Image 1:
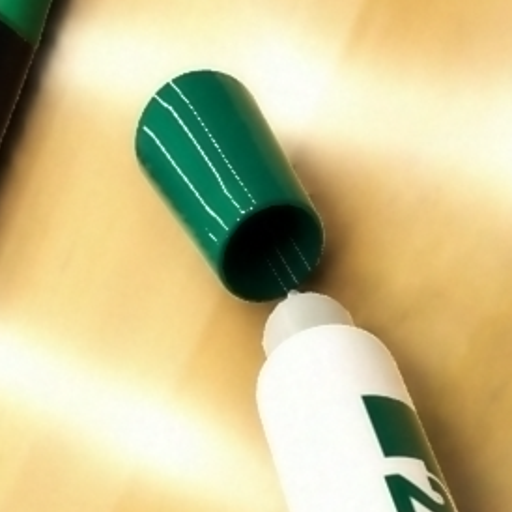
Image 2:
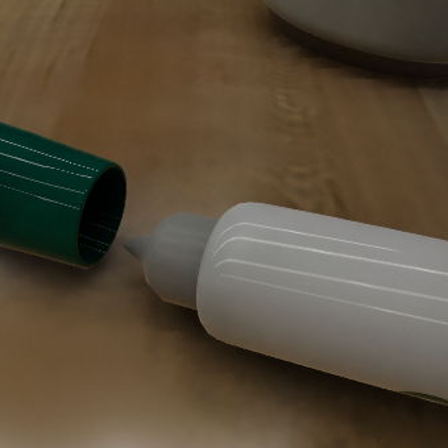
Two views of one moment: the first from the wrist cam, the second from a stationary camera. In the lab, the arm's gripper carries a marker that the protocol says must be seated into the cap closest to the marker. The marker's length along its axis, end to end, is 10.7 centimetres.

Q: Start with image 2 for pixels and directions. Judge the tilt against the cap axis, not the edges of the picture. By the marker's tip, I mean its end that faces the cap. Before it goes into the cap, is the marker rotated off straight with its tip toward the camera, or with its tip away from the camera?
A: It's rotated with its tip away from the camera.

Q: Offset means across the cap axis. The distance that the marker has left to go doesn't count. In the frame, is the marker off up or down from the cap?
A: down

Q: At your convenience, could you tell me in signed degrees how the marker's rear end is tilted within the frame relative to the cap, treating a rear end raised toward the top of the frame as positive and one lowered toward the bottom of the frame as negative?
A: +3.6°

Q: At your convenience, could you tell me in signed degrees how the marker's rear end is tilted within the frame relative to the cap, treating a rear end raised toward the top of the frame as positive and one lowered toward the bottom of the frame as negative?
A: +3.6°

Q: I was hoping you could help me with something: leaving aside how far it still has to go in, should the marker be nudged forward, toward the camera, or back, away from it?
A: forward
